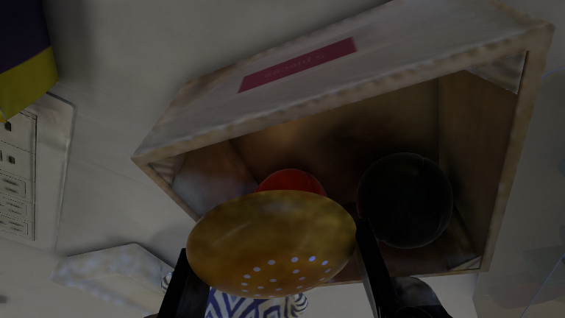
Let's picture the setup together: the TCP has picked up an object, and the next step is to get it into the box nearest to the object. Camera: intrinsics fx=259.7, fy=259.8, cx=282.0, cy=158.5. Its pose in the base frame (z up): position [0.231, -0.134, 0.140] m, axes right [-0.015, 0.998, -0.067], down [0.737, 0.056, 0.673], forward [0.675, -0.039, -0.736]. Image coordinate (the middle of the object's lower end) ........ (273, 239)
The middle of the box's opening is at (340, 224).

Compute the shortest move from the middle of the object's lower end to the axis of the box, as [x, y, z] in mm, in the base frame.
[-1.7, 30.1, 0.0]

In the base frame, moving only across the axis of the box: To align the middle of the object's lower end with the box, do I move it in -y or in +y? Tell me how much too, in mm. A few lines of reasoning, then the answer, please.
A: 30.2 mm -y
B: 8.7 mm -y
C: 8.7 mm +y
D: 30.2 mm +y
Move right ≈ 30.1 mm, along [-0.08, 1.00, 0.00]
Move away from the camera ≈ 0.7 mm, along [1.00, 0.08, 0.00]
y: 30.1 × 1.0 + 0.7 × 0.08 = 30.2 mm
Answer: D

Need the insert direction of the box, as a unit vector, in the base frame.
[0.00, 0.00, -1.00]

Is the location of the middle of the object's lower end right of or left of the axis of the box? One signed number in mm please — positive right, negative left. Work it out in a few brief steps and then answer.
Leading end at (273, 239), box at (340, 224)
Gap along the axis ≈ 9.0 mm
Pushed straight in, it lands at (274, 222)
Its miss has a component of 65.1 px left
Scale that way ≈ 2.16 px/mm
Offset = 65.1 / 2.16 = 30.1 mm
Answer: -30.1

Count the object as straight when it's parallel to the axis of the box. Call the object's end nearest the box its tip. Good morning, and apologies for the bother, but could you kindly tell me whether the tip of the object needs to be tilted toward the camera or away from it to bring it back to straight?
Away

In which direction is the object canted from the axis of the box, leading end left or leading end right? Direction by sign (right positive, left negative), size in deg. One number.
-10

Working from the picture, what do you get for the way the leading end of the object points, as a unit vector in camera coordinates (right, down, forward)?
[-0.11, -0.68, 0.72]

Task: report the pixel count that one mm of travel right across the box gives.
2.2

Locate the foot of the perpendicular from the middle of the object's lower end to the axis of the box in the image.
(342, 241)

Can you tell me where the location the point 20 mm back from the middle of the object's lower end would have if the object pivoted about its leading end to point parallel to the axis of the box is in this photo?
(268, 285)

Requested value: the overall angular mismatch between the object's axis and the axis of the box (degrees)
10°
